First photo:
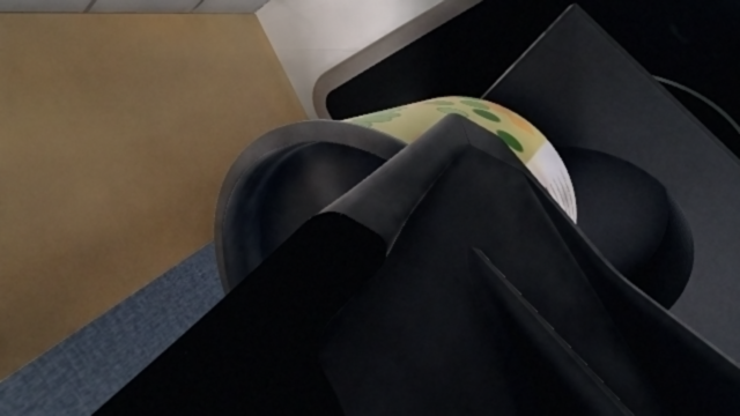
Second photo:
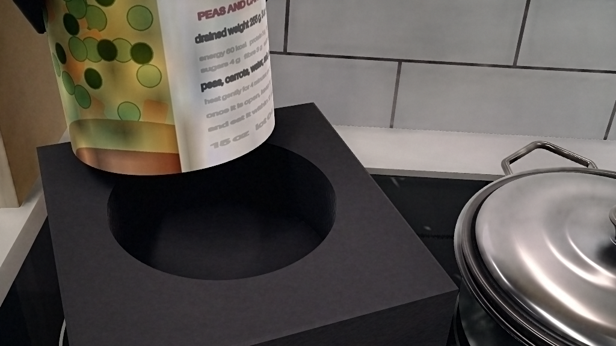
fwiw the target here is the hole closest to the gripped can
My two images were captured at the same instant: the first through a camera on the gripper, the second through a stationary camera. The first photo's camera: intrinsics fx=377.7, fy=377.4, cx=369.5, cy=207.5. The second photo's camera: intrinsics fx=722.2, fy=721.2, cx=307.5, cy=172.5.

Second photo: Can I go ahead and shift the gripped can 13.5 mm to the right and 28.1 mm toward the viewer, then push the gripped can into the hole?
No. Swing the gripped can's back end 4 degrees to the right and 9 degrees toward the viewer, pivoting on its leading end. Then make that move, and push it straight in.
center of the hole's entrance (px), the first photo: (548, 256)
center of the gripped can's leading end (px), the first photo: (451, 210)
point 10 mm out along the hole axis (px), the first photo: (548, 275)
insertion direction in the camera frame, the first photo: [0.39, -0.42, 0.82]
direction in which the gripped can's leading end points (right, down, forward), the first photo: [0.53, -0.32, 0.79]
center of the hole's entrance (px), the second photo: (223, 200)
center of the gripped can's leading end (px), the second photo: (175, 129)
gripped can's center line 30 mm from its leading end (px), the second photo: (161, 37)
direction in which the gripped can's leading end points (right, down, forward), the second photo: [0.05, 0.88, 0.46]
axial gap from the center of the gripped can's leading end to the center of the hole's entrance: 7.7 mm
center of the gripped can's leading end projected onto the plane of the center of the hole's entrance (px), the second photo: (176, 149)
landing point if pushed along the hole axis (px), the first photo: (457, 199)
